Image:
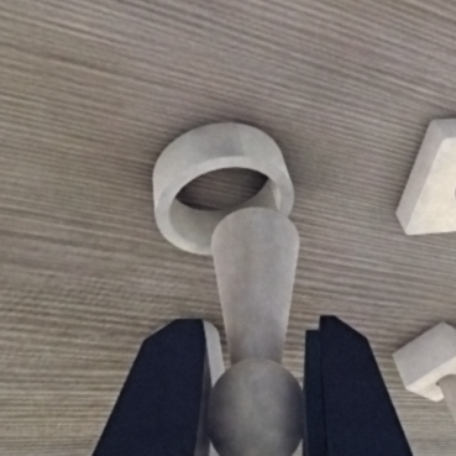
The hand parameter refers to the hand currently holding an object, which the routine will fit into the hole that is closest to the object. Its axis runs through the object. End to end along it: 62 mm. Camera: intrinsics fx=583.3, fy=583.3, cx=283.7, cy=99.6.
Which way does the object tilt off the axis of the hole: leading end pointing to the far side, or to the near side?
Far side
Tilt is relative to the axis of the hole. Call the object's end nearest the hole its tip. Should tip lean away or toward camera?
toward
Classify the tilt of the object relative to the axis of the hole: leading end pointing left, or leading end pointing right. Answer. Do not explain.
Right
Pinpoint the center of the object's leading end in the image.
(255, 242)
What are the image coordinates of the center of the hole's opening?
(226, 209)
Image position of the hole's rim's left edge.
(171, 223)
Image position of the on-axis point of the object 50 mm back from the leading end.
(256, 403)
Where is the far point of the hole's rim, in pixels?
(235, 245)
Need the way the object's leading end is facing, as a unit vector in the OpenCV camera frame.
[-0.05, -0.43, 0.90]
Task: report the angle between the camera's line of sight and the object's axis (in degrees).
39°
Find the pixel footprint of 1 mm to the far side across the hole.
2.3
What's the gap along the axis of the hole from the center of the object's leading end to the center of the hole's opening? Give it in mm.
13.8 mm
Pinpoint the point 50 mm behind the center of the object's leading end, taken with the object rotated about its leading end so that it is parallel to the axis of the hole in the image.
(299, 426)
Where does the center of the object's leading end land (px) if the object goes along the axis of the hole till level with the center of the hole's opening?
(246, 206)
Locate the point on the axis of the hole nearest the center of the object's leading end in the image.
(234, 246)
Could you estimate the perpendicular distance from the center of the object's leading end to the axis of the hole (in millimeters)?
6.0 mm
